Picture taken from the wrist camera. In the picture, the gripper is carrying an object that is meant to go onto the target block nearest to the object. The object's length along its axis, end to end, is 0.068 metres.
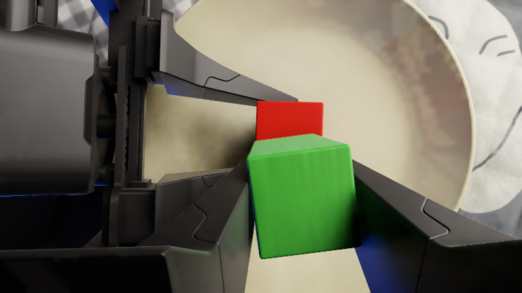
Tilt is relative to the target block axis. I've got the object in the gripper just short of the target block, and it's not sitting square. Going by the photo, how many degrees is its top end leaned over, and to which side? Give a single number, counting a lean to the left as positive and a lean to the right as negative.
-6°

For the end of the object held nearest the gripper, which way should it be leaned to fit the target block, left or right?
left

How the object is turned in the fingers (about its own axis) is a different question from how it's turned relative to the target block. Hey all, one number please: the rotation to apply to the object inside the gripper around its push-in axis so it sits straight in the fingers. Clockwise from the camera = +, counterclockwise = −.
6°

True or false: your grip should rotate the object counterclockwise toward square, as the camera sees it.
False

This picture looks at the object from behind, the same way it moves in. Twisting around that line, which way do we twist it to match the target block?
Clockwise.

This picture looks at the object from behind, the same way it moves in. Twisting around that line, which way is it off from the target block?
Counterclockwise.

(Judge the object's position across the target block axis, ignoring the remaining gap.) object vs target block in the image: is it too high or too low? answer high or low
low

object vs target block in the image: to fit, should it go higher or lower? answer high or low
high

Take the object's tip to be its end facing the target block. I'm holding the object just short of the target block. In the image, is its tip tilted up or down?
Up
